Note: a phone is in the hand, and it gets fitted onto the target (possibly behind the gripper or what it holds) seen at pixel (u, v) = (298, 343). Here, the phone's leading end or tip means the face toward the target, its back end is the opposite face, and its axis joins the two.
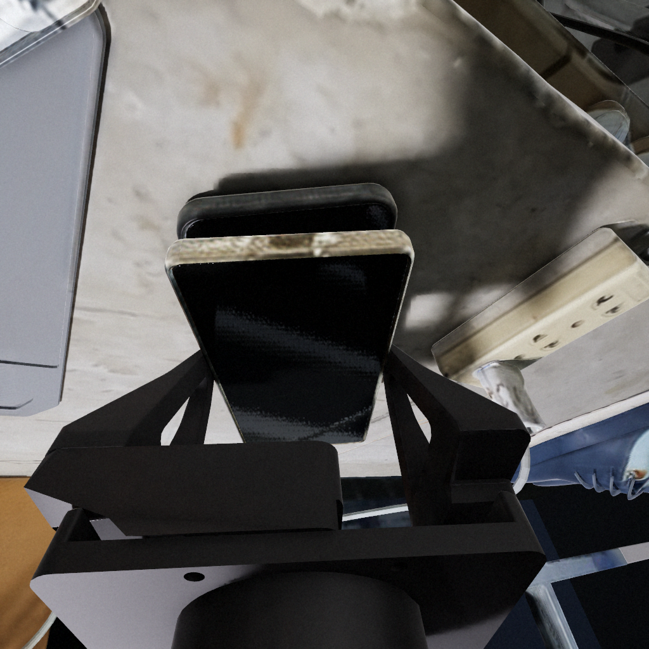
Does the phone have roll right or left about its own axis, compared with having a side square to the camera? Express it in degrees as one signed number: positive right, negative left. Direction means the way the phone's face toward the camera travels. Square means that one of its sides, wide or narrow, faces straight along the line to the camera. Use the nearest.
-1
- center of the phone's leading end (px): [300, 366]

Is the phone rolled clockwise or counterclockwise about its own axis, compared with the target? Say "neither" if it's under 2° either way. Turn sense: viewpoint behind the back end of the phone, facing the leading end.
neither
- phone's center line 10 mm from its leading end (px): [301, 385]
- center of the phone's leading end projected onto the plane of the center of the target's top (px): [295, 338]
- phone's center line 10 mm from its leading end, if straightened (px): [303, 384]

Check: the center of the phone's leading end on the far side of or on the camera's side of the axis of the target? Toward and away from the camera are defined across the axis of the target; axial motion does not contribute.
camera's side

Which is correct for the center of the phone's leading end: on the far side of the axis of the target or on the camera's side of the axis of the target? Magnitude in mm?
camera's side, 4.8 mm
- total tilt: 6°
